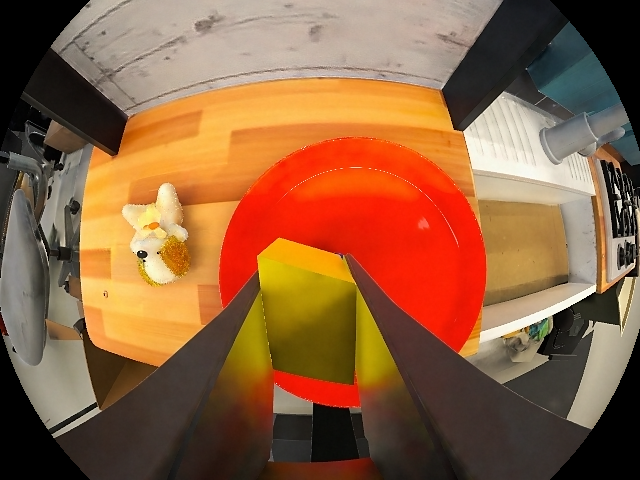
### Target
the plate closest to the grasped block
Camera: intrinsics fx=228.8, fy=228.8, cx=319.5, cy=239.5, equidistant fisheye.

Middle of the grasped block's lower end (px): [311, 287]
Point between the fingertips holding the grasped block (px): [306, 261]
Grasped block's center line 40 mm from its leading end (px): [311, 332]
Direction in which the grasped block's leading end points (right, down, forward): [-0.03, -0.13, 0.99]
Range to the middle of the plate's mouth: 13.7 cm
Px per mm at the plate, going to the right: 1.6
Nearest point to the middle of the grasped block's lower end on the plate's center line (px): [382, 284]
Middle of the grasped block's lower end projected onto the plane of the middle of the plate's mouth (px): [312, 281]

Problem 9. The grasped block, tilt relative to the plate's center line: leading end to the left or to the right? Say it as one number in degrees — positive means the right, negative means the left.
-1

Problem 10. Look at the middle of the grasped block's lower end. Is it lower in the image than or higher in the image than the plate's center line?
Lower

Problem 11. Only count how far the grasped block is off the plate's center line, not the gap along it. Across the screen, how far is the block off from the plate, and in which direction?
33.3 mm to the left

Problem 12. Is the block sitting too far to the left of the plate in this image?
Yes

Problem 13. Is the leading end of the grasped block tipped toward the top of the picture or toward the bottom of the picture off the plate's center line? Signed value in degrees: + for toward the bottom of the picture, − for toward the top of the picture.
-12

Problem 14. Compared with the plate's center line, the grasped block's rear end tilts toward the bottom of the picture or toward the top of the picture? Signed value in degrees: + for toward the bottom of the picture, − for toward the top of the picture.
12
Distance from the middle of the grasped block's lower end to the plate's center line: 33.3 mm
